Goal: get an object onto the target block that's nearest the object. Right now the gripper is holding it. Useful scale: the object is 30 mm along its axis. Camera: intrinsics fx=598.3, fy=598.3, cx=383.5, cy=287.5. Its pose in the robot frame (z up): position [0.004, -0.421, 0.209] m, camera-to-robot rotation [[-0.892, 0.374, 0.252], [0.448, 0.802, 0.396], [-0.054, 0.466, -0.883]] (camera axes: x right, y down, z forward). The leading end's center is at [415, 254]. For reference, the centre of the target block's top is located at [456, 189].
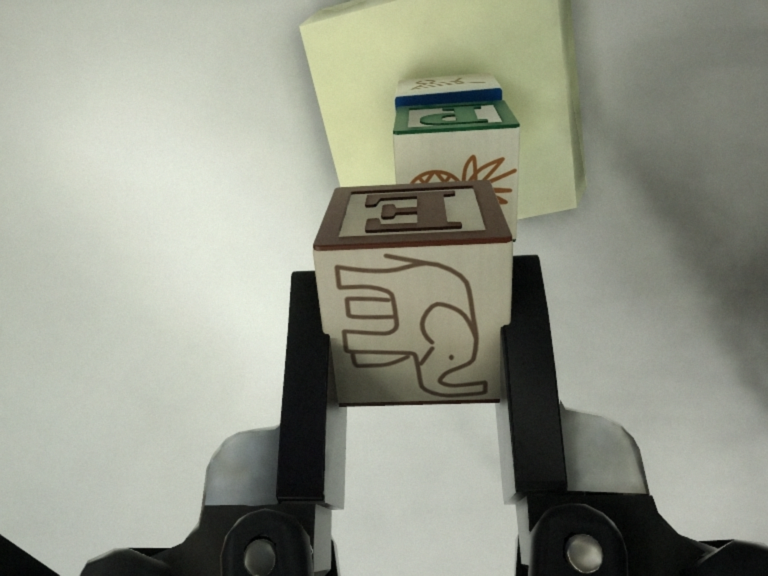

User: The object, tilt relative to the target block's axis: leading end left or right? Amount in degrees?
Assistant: left, 1 degree
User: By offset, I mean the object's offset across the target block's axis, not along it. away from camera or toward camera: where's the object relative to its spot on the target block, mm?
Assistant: away from camera, 2.5 mm
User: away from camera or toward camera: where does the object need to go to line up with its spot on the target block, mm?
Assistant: toward camera, 2.5 mm
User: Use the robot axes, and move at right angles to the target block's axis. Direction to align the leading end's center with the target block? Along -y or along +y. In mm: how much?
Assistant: +y, 1.2 mm
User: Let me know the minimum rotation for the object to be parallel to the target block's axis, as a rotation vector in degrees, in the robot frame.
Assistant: [-1, 1, 0]
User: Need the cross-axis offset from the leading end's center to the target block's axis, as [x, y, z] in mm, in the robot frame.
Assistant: [-10.3, 1.2, 0.0]
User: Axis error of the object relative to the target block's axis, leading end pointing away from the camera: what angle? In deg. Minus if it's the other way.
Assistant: 1
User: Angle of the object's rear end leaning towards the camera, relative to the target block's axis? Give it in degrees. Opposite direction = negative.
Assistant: 1
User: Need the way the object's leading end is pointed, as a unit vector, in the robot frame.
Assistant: [0.02, 0.02, -1.00]
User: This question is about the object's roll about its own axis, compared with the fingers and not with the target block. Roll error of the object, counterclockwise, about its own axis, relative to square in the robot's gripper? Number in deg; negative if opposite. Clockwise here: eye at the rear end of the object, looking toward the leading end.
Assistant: -1
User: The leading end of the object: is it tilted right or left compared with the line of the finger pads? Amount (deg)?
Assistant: left, 1 degree
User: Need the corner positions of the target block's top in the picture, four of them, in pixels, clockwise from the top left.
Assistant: [391, 130], [521, 123], [517, 243], [399, 248]
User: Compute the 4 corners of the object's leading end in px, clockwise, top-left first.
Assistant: [334, 187], [490, 178], [488, 316], [348, 321]
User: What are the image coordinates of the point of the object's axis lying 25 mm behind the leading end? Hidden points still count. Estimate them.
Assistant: [415, 315]
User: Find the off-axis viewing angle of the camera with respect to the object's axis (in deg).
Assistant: 23 degrees
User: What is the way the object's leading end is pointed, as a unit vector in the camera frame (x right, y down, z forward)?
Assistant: [0.04, -0.45, 0.89]
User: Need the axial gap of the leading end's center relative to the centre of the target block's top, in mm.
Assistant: 30.8 mm
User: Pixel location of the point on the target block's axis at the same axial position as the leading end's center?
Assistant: [465, 239]
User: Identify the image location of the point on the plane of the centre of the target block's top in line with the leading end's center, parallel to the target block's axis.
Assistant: [416, 202]
